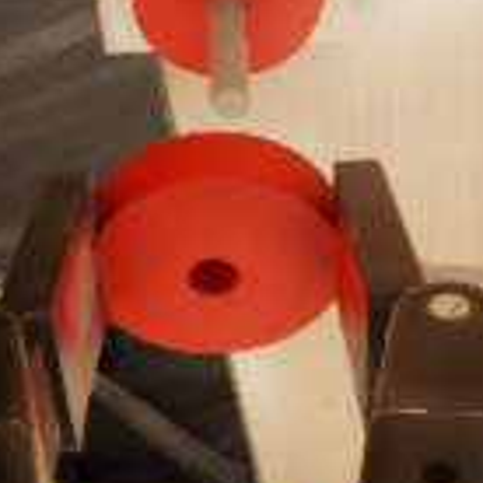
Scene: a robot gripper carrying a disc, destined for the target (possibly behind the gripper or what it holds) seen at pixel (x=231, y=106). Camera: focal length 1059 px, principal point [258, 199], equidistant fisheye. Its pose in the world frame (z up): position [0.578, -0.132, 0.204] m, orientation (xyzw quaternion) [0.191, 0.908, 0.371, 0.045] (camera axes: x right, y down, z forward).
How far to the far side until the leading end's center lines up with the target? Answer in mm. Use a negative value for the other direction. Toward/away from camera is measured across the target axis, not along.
1.6
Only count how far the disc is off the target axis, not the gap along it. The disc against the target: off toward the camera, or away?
toward the camera
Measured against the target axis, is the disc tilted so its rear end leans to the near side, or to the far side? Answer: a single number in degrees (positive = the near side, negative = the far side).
0
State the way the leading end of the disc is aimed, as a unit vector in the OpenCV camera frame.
[-0.05, -0.69, 0.72]
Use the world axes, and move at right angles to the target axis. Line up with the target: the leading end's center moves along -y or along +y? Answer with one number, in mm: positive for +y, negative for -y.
2.8
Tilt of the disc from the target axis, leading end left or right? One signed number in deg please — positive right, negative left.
0
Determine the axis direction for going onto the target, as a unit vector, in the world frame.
[0.00, 0.00, -1.00]
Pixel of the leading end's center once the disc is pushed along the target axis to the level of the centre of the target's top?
[210, 99]
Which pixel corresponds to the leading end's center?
[215, 224]
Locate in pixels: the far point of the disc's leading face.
[221, 304]
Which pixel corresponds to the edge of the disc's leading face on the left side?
[91, 230]
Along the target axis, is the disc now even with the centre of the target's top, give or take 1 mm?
no
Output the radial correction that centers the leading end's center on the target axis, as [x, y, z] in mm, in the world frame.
[-2.7, 2.8, 0.0]
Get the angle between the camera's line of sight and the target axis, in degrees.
39 deg
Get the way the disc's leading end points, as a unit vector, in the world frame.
[-0.01, 0.00, -1.00]
